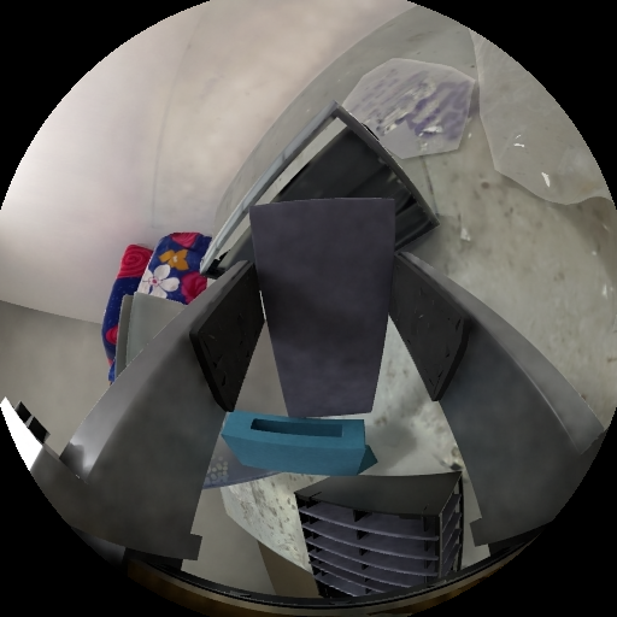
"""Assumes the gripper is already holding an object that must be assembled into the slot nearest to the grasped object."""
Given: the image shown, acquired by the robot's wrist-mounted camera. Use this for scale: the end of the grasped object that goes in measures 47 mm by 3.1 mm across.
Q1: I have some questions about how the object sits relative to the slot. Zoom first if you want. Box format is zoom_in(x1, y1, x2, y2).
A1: zoom_in(190, 120, 530, 460)
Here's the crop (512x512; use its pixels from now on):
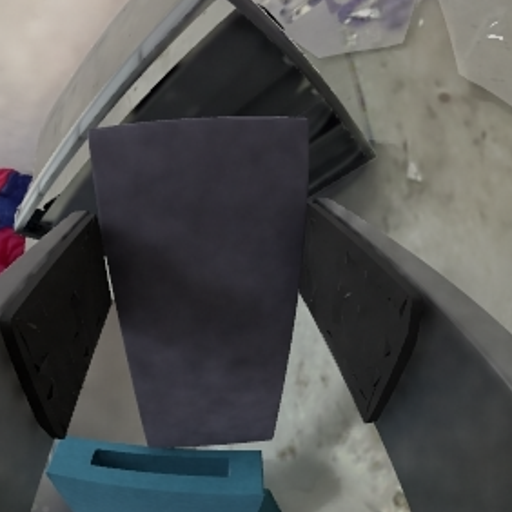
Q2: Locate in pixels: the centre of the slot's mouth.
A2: (159, 464)
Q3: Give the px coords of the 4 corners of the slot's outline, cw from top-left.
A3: (95, 447), (231, 458), (230, 477), (89, 464)
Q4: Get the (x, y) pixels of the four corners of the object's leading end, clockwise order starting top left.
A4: (148, 443), (271, 435), (272, 440), (148, 449)
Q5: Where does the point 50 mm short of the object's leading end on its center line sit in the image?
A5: (209, 342)
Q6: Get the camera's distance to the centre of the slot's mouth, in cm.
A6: 13.0 cm
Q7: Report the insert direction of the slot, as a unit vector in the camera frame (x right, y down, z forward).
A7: [0.05, 0.88, 0.48]
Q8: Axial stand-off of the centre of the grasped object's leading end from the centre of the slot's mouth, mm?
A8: 3 mm
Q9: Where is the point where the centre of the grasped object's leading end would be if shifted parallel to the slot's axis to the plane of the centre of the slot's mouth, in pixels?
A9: (210, 448)
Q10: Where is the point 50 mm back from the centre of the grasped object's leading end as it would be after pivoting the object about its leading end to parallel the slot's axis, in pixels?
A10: (212, 340)
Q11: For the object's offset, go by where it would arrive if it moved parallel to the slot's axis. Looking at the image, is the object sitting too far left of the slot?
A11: No
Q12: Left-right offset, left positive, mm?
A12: -19 mm
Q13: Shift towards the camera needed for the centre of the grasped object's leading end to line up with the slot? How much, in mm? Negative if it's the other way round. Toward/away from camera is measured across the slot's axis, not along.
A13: +5
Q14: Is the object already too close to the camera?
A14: No
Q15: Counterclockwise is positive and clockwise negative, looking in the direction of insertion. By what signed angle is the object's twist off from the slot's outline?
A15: +6°
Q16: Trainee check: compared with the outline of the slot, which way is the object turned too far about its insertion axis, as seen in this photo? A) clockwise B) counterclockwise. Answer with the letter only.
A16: B
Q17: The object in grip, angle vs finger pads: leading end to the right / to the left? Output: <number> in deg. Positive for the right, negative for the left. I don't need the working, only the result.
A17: 0
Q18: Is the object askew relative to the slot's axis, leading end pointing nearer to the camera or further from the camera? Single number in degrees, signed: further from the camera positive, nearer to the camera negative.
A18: +1
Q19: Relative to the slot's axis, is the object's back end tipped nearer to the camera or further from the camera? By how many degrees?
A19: nearer, 1 degree
